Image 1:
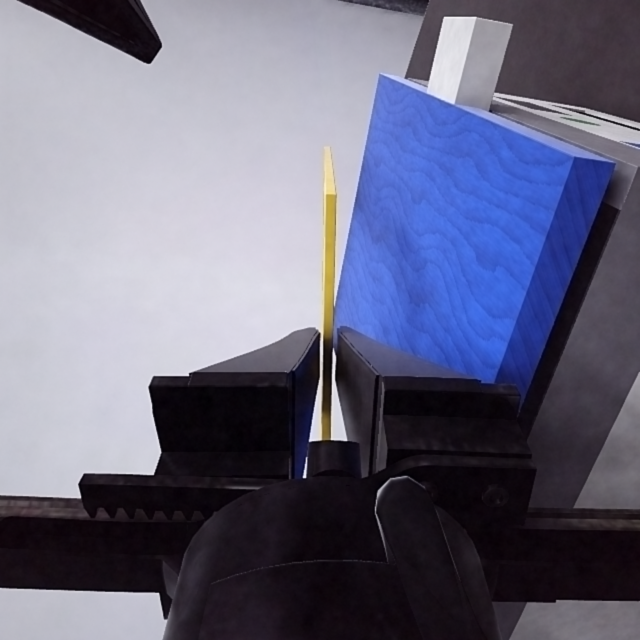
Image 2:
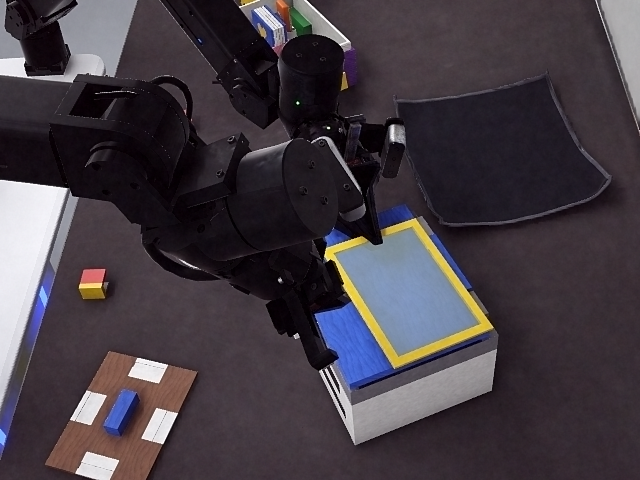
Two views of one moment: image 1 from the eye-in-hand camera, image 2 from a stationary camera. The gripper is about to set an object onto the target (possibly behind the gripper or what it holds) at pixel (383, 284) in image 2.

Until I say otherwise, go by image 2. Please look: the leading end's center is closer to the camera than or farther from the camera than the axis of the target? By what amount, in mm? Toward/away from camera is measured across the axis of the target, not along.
21 mm closer
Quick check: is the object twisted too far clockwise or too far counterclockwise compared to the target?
counterclockwise
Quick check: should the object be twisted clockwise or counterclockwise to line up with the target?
clockwise
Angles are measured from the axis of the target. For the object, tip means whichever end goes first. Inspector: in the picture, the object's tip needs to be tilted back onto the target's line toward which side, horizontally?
Right
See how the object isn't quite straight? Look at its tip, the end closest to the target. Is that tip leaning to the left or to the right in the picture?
Left
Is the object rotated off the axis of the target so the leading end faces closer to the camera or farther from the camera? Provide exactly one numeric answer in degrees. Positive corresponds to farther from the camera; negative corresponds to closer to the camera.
3
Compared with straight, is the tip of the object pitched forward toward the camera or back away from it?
The tip is pitched back away from the camera.
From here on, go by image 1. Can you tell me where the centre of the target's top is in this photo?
(388,299)
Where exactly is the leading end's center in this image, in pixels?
(330,288)
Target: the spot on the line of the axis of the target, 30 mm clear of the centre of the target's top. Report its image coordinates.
(312,291)
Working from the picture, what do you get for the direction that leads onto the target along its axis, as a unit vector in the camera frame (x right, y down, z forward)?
[0.98, 0.09, 0.18]
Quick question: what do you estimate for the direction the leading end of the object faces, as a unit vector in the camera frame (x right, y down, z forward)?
[1.00, 0.01, 0.00]
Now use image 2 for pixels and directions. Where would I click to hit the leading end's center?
(405,289)
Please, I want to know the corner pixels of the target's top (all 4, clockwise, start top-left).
(279,246), (412,200), (499,326), (349,384)
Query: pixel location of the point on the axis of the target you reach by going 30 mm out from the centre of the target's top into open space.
(383,264)
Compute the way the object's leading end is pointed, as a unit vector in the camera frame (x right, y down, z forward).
[-0.11, 0.62, 0.77]
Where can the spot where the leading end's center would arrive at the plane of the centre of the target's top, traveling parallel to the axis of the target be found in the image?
(405,301)
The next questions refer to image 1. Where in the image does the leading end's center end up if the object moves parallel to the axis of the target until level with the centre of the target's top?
(369,292)
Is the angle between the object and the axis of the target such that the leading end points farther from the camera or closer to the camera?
closer
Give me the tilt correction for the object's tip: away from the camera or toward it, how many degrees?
Away from the camera, 10°
